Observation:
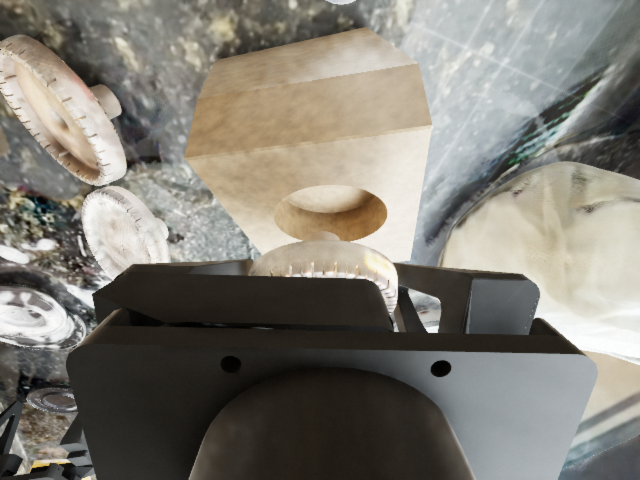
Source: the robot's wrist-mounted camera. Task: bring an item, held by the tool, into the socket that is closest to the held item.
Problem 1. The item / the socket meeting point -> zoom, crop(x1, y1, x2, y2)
crop(230, 130, 450, 350)
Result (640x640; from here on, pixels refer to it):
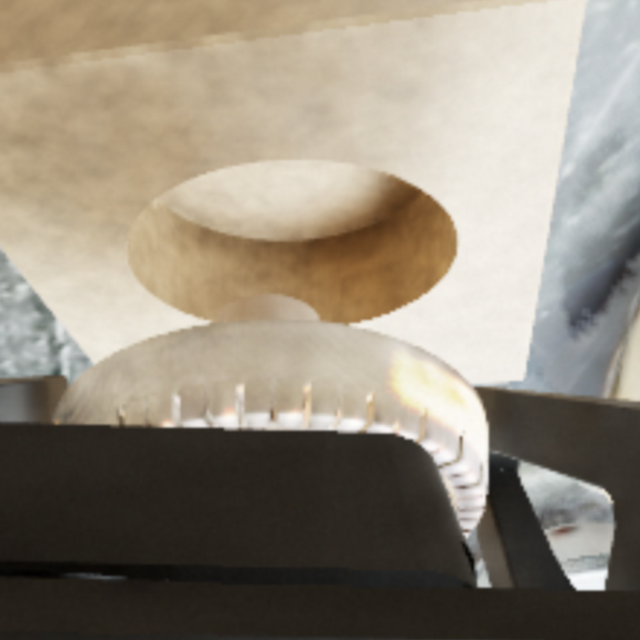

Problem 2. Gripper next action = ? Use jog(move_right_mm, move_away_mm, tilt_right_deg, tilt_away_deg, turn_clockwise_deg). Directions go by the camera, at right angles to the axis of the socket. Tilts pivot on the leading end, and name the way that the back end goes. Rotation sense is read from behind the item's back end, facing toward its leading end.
jog(4.6, -0.4, 0, 9, 0)
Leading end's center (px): (267, 324)
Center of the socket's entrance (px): (291, 258)
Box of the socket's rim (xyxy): [125, 160, 458, 331]
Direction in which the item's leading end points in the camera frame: [-0.01, -0.81, 0.59]
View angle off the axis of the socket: 59°
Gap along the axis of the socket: 13.4 mm
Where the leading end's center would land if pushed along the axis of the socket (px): (266, 260)
